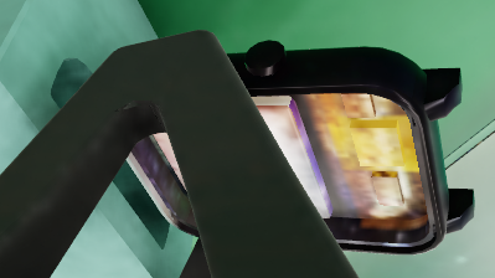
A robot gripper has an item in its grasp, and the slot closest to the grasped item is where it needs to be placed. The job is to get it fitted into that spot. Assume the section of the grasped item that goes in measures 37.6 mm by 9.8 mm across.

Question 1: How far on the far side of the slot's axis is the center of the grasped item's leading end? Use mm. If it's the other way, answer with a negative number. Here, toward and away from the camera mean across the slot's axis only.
-2.2
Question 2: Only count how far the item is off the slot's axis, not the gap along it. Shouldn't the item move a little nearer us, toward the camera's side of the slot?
No
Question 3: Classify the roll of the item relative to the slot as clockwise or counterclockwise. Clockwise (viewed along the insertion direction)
Counterclockwise
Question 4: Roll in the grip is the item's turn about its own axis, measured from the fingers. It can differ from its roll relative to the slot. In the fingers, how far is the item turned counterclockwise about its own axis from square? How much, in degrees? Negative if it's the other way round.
-1
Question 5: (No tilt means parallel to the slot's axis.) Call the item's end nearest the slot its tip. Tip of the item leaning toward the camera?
No
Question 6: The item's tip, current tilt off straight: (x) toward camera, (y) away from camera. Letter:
y
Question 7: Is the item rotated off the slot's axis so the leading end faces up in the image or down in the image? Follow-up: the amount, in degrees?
9 degrees up
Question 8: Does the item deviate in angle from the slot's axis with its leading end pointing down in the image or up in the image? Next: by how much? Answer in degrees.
9 degrees up
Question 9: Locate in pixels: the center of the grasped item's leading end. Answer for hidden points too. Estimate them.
(125, 151)
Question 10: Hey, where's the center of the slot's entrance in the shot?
(121, 154)
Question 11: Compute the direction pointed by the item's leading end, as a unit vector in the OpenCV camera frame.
[-0.90, 0.00, 0.43]
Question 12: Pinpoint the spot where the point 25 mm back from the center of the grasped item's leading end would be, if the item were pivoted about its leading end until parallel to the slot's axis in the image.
(272, 124)
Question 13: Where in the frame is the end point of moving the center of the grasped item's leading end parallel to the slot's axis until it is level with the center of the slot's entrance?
(114, 153)
